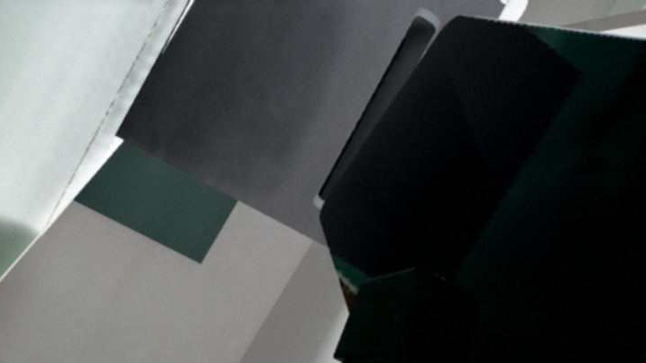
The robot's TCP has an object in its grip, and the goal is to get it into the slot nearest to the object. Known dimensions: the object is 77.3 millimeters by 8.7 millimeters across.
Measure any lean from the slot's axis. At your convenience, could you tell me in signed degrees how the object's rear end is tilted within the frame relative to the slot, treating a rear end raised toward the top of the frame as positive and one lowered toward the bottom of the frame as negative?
-11°

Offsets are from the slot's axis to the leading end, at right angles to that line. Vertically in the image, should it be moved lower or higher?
Higher

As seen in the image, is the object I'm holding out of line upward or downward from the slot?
downward

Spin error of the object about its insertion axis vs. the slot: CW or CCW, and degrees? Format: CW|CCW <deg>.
CW 2

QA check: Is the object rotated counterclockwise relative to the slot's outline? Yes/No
No

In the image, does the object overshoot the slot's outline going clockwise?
Yes.

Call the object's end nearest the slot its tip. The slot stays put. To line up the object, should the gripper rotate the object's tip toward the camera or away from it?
Rotate the tip 8° toward the camera.

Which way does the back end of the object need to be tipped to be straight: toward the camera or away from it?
The back end needs to be tipped away from the camera.

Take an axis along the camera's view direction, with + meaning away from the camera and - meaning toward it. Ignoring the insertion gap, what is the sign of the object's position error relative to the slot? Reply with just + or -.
-
